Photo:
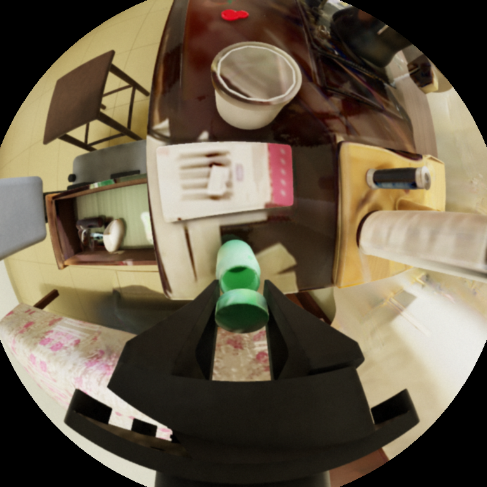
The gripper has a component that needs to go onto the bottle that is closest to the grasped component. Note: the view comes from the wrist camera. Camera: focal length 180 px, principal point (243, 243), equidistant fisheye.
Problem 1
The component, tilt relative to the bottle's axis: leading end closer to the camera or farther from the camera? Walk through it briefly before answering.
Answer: Leading end at (241, 305)
10 mm back along its center line: (241, 319)
If it were straight, that would be at (243, 316)
The difference has a component of 3.2 px farther from the camera
At about 1.37 px/mm, that's 3.2 / 1.37 = 2.3 mm
Its back end leans asin(2.3 / 10) = 13° that way, so its leading end points closer to the camera
Answer: closer
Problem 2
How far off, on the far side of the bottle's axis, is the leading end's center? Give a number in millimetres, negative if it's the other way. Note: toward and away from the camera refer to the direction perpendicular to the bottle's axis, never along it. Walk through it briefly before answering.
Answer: Leading end at (241, 305), bottle at (239, 283)
Gap along the axis ≈ 8.3 mm
Pushed straight on, it lands at (240, 297)
Its miss has a component of 14.2 px farther from the camera
Scale that way ≈ 1.38 px/mm
Offset = 14.2 / 1.38 = 10.3 mm
Answer: 10.3
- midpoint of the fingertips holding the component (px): (241, 286)
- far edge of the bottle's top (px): (242, 300)
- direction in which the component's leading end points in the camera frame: [-0.01, -0.51, 0.86]
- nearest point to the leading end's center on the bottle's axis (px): (241, 290)
